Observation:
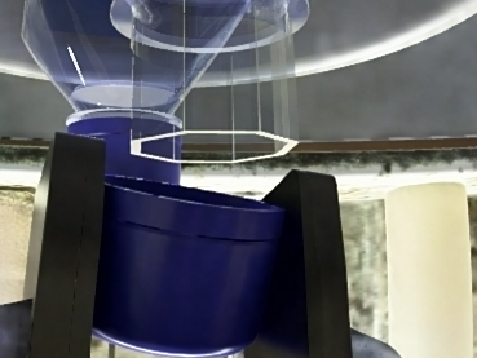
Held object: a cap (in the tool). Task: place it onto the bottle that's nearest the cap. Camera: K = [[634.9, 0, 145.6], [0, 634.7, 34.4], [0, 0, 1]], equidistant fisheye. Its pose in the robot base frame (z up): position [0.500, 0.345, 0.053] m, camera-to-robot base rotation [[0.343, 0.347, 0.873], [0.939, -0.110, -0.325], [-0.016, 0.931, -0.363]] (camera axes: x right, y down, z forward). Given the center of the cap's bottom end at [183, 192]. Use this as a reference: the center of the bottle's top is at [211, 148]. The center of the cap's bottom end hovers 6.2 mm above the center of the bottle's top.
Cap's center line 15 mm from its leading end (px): [166, 285]
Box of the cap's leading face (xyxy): [83, 173, 285, 211]
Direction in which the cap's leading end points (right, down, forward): [0.18, -0.97, 0.16]
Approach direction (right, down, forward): [0.02, -0.93, 0.36]
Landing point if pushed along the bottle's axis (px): [184, 153]
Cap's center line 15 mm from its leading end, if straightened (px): [183, 289]
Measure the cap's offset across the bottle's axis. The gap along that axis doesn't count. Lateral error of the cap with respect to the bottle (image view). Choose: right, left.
Left
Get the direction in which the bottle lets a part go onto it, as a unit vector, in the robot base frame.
[0.00, 0.00, -1.00]
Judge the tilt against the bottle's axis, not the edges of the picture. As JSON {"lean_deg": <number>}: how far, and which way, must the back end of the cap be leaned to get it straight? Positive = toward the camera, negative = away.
{"lean_deg": 11.3}
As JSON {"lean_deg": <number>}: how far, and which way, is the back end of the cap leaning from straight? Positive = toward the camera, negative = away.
{"lean_deg": -11.3}
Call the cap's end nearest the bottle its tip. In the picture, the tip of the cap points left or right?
right
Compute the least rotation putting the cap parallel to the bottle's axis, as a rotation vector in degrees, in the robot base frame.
[-13, -8, 0]
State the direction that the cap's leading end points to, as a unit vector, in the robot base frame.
[-0.14, 0.22, -0.97]
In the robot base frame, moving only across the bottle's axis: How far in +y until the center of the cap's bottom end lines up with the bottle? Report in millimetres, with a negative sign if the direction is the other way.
5
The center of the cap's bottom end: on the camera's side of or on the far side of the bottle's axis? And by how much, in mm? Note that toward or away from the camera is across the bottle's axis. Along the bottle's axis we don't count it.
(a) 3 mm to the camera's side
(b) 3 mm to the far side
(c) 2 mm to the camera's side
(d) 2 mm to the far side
b
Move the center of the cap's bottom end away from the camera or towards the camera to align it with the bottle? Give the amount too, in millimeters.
3 mm towards
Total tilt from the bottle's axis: 15.2°
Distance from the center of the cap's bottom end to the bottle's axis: 6 mm
